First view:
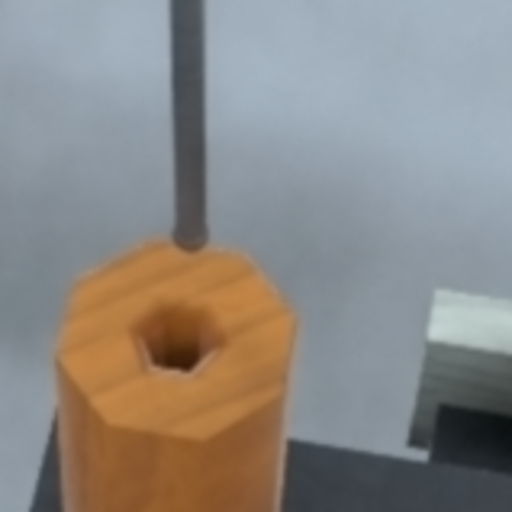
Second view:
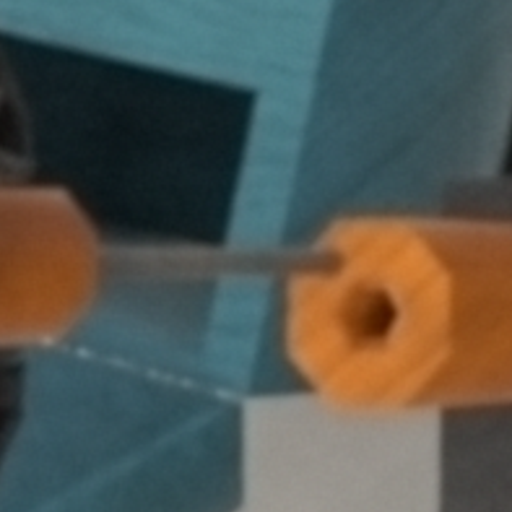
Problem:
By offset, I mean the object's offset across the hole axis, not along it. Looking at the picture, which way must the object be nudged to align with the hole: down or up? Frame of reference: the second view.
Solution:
Down
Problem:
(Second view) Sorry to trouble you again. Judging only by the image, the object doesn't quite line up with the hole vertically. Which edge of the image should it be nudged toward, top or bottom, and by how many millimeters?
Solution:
Bottom, 6.0 mm
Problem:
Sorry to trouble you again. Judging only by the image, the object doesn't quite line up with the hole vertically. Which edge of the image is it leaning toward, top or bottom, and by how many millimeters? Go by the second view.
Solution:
Top, 6.0 mm
